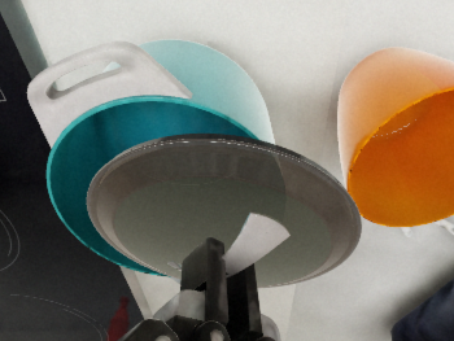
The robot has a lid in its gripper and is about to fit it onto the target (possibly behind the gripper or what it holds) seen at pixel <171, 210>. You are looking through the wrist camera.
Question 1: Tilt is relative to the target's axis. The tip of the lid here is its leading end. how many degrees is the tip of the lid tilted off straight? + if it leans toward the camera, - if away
+13°
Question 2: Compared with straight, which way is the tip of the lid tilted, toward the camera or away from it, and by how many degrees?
Toward the camera, 13°
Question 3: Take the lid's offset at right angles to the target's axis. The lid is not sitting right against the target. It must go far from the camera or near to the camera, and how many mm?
Far from the camera, by 11.0 mm.
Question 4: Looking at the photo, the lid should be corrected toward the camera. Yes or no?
No
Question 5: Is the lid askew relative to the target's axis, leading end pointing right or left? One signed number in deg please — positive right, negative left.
5
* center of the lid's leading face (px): (225, 229)
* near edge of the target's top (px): (171, 98)
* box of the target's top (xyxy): [46, 97, 286, 277]
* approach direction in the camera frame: [-0.03, -0.75, 0.66]
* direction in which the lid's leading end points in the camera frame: [0.09, -0.87, 0.48]
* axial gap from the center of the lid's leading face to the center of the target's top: 20.7 mm
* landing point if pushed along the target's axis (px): (224, 198)
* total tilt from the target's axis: 14°
